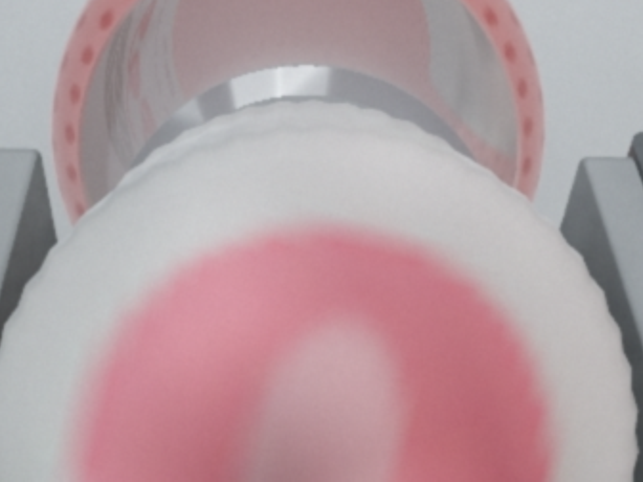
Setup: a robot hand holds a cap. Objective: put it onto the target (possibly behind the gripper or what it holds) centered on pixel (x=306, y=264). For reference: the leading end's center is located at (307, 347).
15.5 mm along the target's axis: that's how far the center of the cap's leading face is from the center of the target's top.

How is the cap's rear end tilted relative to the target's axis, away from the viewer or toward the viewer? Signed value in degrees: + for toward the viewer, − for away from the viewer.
6
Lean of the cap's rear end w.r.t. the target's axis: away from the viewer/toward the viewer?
toward
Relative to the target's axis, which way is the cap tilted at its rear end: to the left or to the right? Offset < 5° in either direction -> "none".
none
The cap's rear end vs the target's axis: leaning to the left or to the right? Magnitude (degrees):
1° right
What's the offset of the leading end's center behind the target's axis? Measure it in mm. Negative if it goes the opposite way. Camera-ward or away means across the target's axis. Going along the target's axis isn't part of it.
0.2
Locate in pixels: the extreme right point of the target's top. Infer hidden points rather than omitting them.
(504, 254)
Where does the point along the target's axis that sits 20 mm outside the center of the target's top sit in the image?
(311, 374)
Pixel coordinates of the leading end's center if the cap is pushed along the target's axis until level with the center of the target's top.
(303, 267)
